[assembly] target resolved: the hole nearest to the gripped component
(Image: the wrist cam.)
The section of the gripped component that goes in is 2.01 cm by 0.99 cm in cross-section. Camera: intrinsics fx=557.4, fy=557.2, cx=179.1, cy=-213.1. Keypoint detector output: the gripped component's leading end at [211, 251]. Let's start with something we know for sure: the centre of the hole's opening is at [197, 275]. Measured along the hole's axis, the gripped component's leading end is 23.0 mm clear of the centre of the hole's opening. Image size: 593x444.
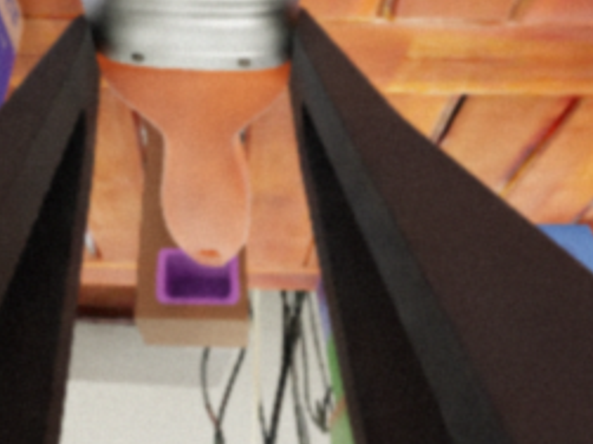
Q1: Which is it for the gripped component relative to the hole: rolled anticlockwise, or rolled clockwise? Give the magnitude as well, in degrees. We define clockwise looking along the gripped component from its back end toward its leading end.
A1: clockwise, 2.8°
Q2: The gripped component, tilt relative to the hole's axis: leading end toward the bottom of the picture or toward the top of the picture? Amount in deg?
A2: down, 0.3°
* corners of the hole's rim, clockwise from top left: [165, 253], [229, 254], [231, 298], [164, 297]
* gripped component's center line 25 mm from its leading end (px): [208, 221]
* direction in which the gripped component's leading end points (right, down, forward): [0.06, 0.81, 0.58]
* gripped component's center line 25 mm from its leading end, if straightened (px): [208, 222]
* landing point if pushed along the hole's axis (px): [213, 274]
